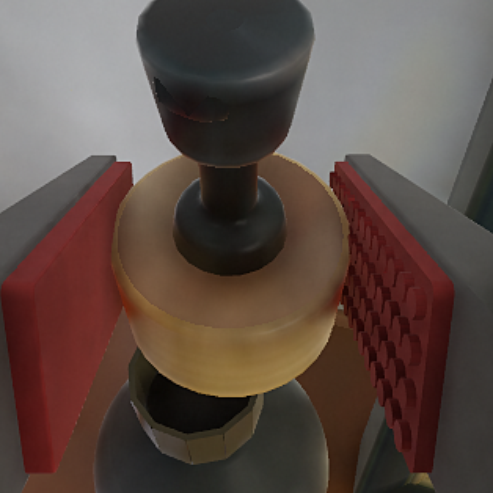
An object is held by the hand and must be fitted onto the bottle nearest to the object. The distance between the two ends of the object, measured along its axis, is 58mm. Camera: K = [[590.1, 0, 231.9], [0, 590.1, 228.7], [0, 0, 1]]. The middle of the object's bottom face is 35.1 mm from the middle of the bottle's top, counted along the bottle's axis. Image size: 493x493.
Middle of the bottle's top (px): (195, 371)
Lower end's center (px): (231, 301)
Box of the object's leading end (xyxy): [129, 221, 333, 400]
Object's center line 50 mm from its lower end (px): (226, 80)
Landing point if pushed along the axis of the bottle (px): (235, 378)
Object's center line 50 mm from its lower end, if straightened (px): (220, 82)
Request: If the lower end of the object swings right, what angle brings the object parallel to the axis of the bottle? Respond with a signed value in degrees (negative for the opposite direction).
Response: 1
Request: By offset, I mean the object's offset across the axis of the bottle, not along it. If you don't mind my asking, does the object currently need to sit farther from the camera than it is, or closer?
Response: farther
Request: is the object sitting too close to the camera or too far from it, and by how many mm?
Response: too close to the camera, 3 mm
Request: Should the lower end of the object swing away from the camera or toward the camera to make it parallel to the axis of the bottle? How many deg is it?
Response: 0°
